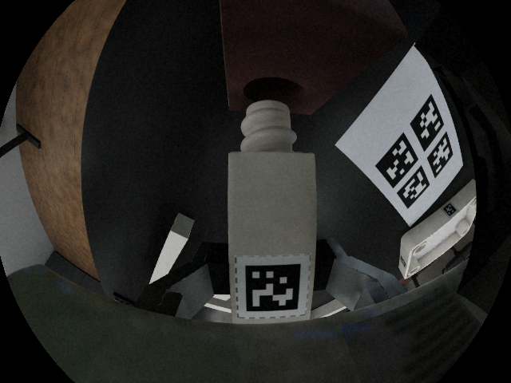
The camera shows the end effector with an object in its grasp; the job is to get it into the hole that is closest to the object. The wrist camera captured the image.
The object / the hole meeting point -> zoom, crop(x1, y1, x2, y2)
crop(140, 60, 420, 340)
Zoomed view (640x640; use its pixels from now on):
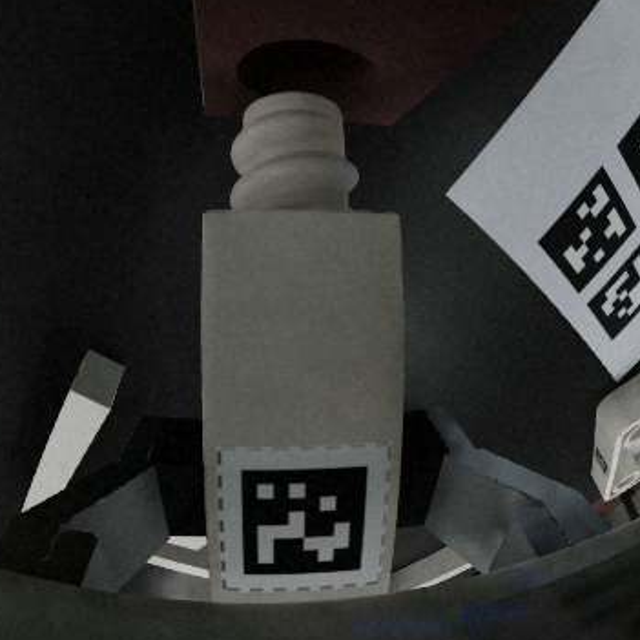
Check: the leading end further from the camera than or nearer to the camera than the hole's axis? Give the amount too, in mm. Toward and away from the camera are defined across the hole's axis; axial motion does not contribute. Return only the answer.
11.7 mm further
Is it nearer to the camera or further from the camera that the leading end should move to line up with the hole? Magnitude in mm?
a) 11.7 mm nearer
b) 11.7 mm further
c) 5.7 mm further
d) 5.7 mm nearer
a
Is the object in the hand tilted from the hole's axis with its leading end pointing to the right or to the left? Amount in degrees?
1° left
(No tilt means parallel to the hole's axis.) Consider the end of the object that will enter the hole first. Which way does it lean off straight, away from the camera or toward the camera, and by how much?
Away from the camera, 7°
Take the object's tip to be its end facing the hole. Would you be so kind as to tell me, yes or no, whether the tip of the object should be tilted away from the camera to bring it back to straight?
No
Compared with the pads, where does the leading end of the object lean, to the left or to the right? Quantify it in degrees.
1° right
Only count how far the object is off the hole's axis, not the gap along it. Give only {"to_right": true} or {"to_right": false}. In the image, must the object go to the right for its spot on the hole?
{"to_right": true}
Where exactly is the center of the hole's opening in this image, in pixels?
[307, 73]
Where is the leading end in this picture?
[292, 116]
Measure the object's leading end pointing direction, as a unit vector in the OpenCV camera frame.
[-0.01, -1.00, 0.07]
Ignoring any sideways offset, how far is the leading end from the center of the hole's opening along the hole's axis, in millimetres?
4.0 mm
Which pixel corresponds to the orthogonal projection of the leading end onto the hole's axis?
[308, 92]
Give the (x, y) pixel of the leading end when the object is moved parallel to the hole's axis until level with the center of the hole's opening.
[292, 99]
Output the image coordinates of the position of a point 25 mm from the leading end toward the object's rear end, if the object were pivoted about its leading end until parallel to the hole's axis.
[294, 233]
